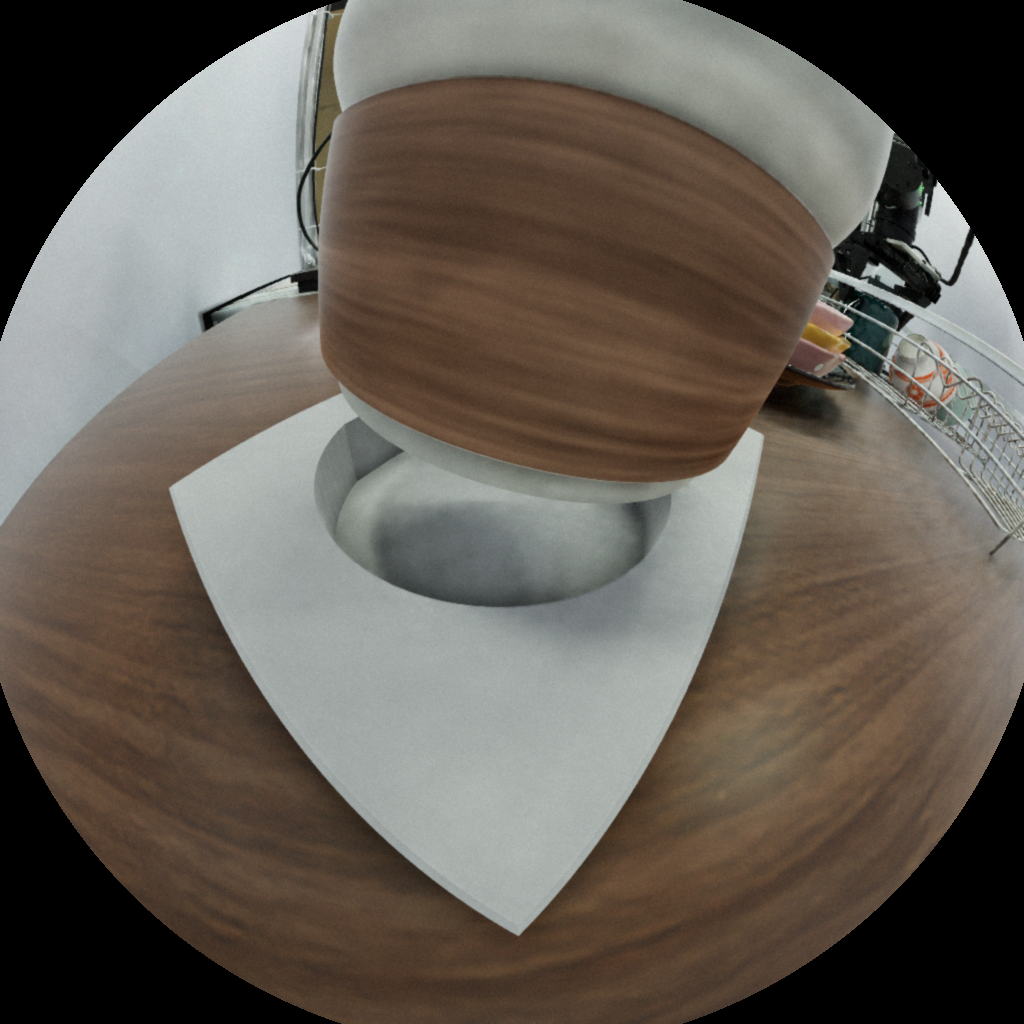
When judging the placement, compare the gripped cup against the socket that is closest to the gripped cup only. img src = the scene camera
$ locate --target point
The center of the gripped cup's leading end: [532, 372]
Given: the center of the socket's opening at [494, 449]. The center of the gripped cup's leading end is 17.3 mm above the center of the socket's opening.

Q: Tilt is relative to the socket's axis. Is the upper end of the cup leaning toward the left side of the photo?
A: No

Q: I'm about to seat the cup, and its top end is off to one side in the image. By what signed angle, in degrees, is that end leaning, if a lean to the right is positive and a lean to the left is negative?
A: 8°

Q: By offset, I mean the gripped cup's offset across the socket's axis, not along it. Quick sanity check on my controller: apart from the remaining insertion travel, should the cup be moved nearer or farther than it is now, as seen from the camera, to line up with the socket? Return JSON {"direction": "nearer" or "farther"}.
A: {"direction": "farther"}

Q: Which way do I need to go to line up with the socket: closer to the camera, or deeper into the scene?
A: Deeper into the scene.

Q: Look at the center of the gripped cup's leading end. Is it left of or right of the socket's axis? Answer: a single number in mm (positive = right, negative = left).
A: 6

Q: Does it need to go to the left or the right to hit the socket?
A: left

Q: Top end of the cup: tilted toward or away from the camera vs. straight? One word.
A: toward

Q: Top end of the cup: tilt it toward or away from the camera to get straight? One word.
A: away
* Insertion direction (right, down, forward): [-0.07, 0.72, 0.69]
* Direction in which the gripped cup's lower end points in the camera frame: [-0.21, 0.67, 0.71]
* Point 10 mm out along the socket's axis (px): [497, 404]
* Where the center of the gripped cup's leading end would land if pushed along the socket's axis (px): [523, 453]
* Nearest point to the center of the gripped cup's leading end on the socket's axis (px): [499, 368]
